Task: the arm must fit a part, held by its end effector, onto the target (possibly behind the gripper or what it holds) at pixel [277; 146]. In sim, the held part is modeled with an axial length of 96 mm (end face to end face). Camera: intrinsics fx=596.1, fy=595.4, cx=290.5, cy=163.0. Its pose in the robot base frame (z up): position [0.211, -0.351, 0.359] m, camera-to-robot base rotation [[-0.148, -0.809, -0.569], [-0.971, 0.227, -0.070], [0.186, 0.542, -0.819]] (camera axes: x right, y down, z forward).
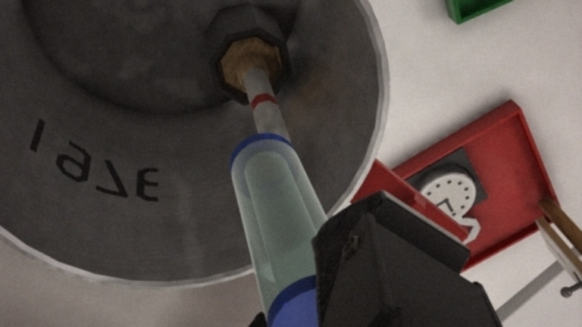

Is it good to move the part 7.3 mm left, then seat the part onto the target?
Not yet. That move goes the wrong way. Tilt the part's back end 2° left and 5° away from the camera, pivoting on its leading end. Shift the part 7.3 mm right. Then slide it straight on.

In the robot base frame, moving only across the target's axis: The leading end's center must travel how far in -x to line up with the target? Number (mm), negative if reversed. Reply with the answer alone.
-0.8

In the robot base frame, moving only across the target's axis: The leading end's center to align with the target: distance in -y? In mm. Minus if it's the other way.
7.3

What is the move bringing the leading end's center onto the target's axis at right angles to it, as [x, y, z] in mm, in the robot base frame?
[0.8, -7.3, 0.0]

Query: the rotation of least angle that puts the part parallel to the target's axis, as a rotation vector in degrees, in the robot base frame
[-2, -5, 0]

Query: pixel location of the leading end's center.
(263, 163)

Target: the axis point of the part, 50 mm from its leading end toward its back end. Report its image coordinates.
(287, 232)

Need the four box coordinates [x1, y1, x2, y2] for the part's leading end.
[229, 132, 297, 193]

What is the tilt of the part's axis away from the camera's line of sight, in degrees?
29°

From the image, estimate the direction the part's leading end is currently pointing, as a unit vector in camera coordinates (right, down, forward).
[-0.20, -0.46, 0.87]

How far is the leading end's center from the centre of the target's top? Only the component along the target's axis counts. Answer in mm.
9.0 mm

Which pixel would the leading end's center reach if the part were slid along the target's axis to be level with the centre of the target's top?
(260, 152)
